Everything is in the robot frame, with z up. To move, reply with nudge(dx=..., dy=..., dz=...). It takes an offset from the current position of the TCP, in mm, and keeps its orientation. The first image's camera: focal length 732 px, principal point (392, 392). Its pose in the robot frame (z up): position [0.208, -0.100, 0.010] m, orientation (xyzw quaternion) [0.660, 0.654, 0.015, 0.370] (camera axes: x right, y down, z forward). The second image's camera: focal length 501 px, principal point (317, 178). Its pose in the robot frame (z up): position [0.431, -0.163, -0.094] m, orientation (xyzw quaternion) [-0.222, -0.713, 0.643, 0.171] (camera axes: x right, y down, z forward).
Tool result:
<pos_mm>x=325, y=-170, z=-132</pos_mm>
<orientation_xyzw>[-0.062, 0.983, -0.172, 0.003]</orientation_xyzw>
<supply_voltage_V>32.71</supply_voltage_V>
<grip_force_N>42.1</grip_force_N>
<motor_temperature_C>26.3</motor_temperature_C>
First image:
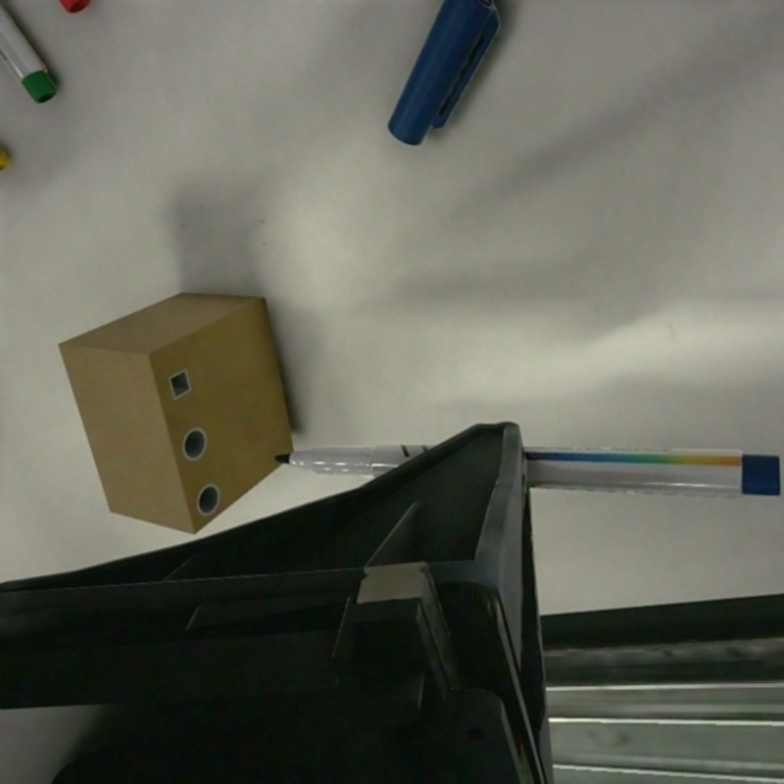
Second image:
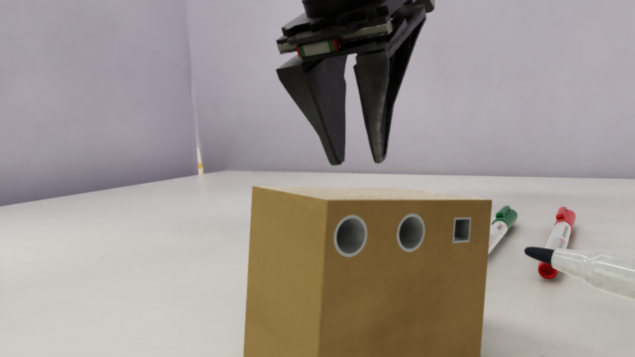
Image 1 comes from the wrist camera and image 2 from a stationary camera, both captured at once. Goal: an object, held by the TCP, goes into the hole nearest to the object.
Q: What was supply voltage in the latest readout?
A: 32.71 V
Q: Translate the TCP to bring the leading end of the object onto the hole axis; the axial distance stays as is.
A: nudge(dx=2, dy=0, dz=-1)
